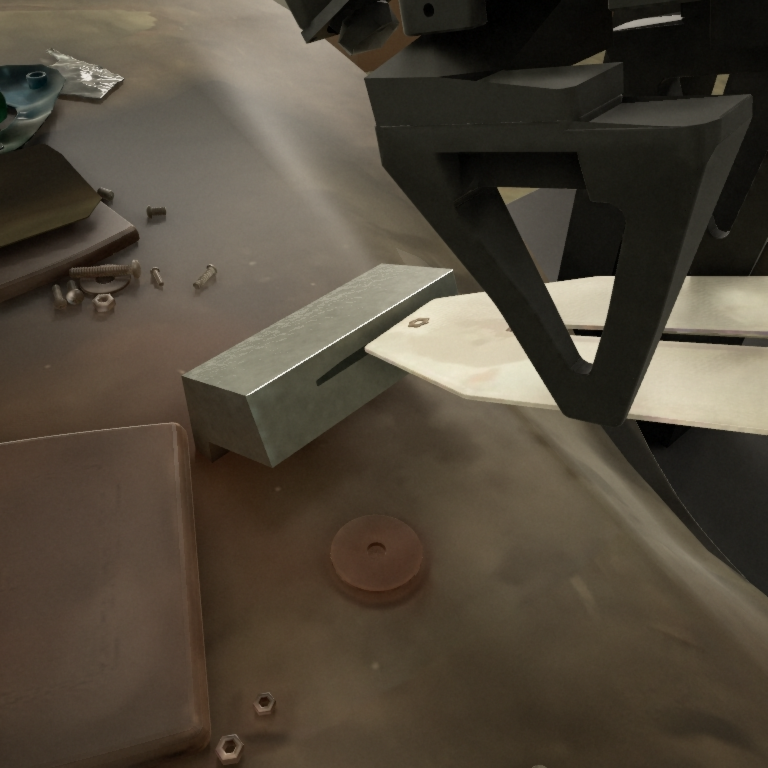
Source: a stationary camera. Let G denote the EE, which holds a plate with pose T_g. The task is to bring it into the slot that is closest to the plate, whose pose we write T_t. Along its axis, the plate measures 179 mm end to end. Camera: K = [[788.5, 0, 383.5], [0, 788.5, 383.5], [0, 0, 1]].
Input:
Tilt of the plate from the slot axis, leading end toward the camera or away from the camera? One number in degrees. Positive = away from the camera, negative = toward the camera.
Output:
-4

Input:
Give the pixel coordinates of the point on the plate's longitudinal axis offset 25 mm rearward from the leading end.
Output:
[454, 325]

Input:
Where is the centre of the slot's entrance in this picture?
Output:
[381, 340]

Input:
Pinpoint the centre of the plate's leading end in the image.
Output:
[396, 324]

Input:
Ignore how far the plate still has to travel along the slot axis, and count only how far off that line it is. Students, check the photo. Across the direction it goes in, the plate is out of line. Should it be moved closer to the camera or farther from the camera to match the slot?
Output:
Closer

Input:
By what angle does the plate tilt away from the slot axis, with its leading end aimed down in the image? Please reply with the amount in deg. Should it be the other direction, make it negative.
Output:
+6

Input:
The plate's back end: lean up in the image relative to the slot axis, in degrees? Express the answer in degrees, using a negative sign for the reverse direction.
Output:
+6

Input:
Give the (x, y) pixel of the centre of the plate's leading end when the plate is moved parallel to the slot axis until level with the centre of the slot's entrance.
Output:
[387, 323]

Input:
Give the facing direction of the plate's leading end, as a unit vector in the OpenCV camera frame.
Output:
[-0.74, -0.06, 0.67]

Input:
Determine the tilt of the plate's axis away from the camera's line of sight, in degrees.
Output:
49
